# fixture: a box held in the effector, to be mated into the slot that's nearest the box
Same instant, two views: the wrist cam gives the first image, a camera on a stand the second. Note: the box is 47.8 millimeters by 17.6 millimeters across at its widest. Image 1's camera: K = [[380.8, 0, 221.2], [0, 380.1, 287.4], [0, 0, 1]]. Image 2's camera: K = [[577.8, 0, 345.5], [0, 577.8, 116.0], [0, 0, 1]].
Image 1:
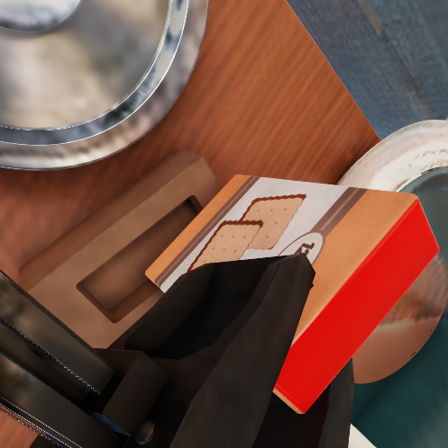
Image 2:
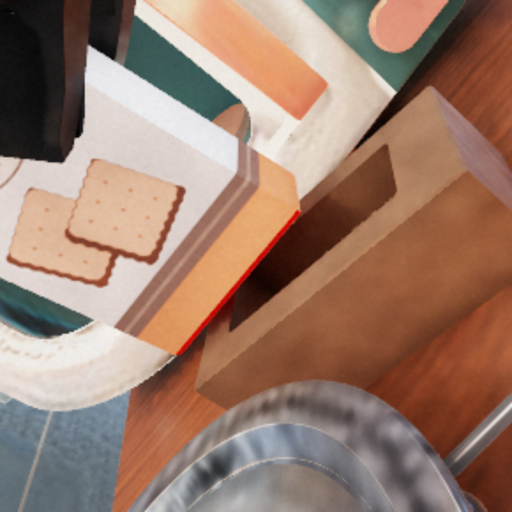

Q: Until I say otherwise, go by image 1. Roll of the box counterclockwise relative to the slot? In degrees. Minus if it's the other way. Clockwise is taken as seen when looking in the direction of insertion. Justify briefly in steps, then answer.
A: Across its leading end, its midline runs from (159, 287) to (248, 190)
Matched to the slot, that would run from (154, 281) to (252, 197)
So it's rolled about 7° counterclockwise
=> 7
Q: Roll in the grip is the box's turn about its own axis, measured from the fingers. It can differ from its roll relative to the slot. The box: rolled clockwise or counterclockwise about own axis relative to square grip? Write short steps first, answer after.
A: Across its leading end, its midline runs from (159, 287) to (248, 190)
Square in the fingers, that would run from (154, 282) to (251, 196)
So it's rolled about 6° counterclockwise
=> Counterclockwise
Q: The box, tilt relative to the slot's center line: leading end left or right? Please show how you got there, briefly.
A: Leading end at (204, 238)
50 mm back along its center line: (290, 277)
If it were straight, that would be at (281, 296)
The difference has a component of 8.1 px right
At about 3.43 px/mm, that's 8.1 / 3.43 = 2.4 mm
Its tail end leans asin(2.4 / 50) = 3° that way, so its leading end points left
=> Left
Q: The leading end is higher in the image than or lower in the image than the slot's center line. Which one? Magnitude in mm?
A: 7.1 mm higher
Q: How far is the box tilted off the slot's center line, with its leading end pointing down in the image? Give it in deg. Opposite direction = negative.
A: 6
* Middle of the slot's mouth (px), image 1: (152, 260)
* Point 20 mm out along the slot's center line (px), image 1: (170, 282)
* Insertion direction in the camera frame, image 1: [-0.42, -0.40, 0.81]
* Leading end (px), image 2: (240, 265)
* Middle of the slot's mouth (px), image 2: (308, 236)
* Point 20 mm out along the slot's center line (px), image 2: (240, 184)
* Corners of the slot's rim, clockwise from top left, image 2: (240, 269), (387, 141), (397, 193), (227, 335)
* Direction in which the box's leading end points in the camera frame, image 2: [0.77, 0.54, 0.36]
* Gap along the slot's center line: 4.2 mm
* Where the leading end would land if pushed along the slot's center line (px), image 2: (253, 274)
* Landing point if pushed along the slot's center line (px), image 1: (200, 234)
